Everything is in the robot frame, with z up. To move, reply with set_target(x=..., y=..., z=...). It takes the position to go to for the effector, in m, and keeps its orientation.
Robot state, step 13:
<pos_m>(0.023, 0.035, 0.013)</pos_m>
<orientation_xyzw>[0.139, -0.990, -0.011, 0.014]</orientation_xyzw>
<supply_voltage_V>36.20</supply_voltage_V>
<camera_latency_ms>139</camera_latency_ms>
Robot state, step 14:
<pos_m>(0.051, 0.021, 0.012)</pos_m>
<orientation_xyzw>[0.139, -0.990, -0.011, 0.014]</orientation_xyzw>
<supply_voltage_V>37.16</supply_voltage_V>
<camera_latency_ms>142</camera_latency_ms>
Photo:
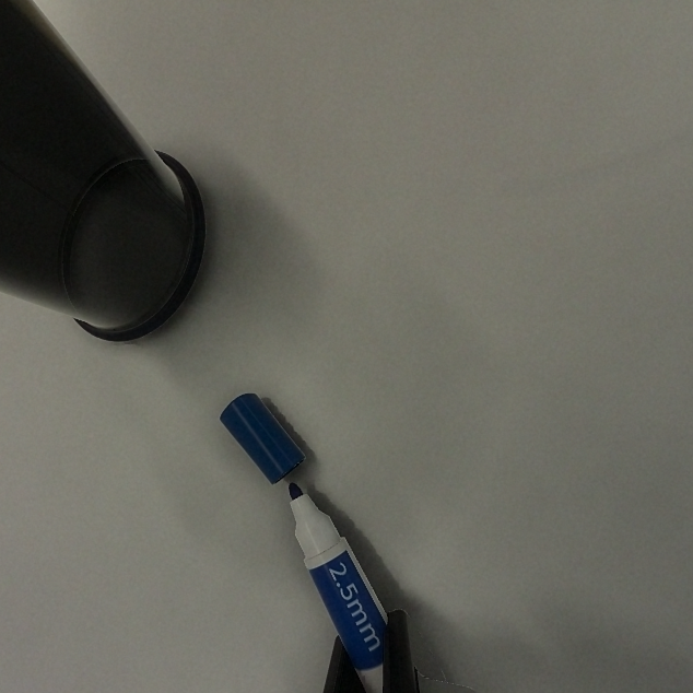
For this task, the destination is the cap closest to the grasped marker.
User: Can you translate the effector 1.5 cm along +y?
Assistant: set_target(x=0.051, y=0.036, z=0.012)
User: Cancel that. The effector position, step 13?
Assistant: (0.023, 0.035, 0.013)
